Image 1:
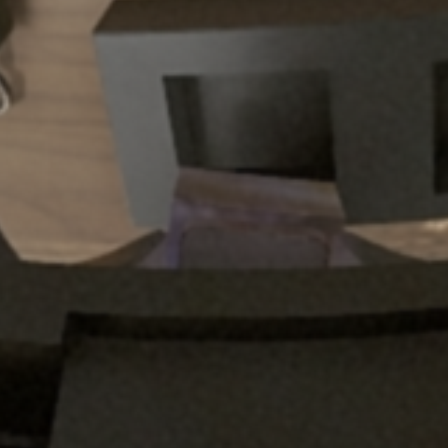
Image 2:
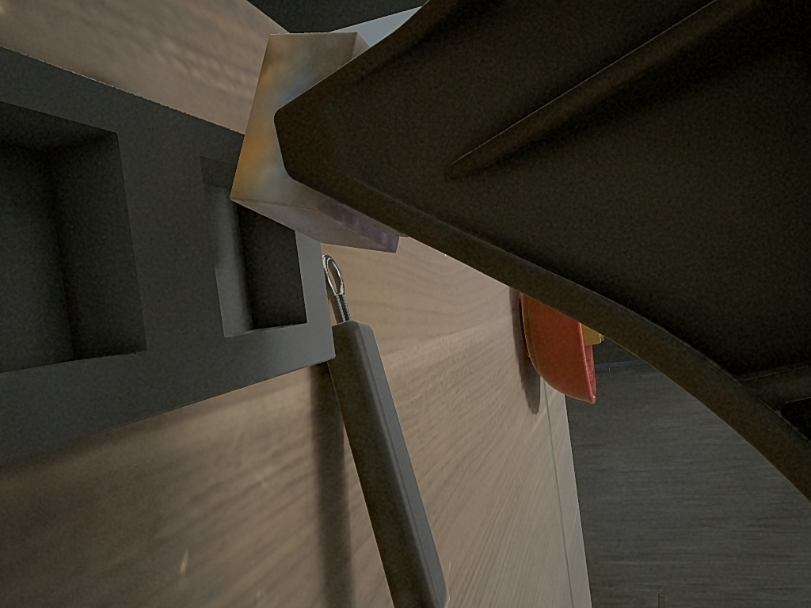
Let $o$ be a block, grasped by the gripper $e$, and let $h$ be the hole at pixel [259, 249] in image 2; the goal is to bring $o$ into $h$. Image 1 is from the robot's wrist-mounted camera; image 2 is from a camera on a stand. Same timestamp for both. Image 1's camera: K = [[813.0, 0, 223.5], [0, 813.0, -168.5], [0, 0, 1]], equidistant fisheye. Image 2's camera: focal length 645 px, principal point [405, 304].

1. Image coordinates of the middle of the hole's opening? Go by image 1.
[252, 142]

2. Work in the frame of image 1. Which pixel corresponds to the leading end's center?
[247, 243]

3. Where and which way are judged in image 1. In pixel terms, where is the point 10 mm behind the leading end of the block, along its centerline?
[247, 264]

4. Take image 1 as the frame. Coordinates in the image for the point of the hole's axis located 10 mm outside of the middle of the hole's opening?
[246, 169]

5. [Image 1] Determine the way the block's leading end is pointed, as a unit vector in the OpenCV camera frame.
[0.02, 0.08, 1.00]

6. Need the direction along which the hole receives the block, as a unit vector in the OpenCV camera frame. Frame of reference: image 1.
[0.14, -0.21, 0.97]

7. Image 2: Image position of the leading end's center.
[297, 148]

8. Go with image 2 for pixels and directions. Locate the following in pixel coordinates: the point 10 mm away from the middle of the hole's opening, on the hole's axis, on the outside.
[303, 242]

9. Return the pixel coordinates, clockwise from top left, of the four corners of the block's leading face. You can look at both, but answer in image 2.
[268, 33], [351, 108], [320, 243], [228, 199]

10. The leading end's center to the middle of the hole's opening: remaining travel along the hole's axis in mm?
11 mm

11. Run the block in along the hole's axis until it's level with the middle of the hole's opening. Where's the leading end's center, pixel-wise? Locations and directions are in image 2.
[252, 158]

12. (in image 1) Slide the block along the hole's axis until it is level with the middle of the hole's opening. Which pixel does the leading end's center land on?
[253, 213]

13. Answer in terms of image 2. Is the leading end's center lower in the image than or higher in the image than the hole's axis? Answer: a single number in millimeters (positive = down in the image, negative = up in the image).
-18

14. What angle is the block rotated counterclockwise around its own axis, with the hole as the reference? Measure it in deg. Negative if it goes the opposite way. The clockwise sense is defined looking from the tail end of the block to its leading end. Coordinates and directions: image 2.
-13

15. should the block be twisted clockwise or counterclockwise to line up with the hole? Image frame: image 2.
counterclockwise

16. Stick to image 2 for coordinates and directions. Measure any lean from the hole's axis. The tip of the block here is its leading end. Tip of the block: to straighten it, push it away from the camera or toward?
Toward

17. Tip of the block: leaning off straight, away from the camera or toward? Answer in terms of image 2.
Away

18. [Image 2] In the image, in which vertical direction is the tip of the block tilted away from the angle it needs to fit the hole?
Up

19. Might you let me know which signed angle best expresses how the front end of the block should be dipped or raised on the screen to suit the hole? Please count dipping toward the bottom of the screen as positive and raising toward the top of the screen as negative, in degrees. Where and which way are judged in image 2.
+14°

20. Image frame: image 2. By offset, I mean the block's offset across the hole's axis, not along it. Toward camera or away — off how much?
6 mm away from the camera.

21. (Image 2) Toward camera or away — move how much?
6 mm toward the camera.

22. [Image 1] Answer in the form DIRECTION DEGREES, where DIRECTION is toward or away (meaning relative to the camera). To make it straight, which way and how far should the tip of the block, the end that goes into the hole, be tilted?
toward 17
